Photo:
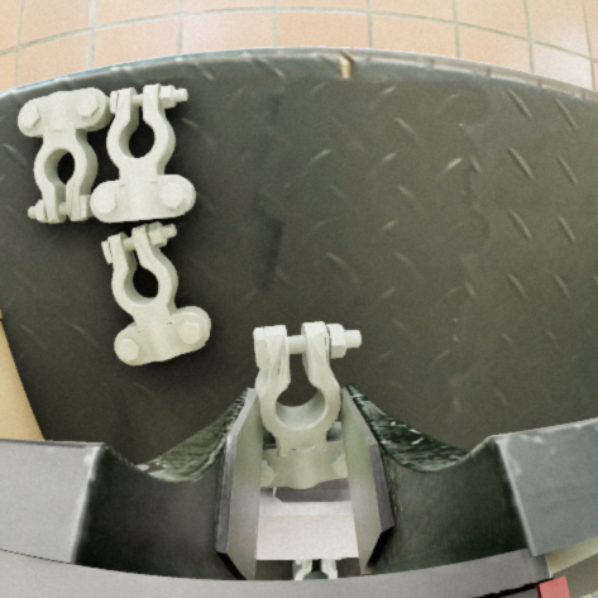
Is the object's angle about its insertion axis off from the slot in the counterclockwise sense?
Yes.

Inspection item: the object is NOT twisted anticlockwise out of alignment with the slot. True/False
False

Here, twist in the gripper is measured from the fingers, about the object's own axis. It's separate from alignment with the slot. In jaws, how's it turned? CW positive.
-7°

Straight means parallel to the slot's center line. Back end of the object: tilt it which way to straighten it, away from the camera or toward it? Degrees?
Toward the camera, 10°

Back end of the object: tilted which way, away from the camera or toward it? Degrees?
Away from the camera, 10°

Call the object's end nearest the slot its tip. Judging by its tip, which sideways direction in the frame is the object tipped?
Right

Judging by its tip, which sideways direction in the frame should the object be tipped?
Left

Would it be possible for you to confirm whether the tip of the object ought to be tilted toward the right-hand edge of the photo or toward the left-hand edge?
It ought to be tilted toward the left-hand edge.

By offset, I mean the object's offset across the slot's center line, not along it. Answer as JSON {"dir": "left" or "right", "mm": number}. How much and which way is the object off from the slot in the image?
{"dir": "left", "mm": 13}

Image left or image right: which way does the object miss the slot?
Image left
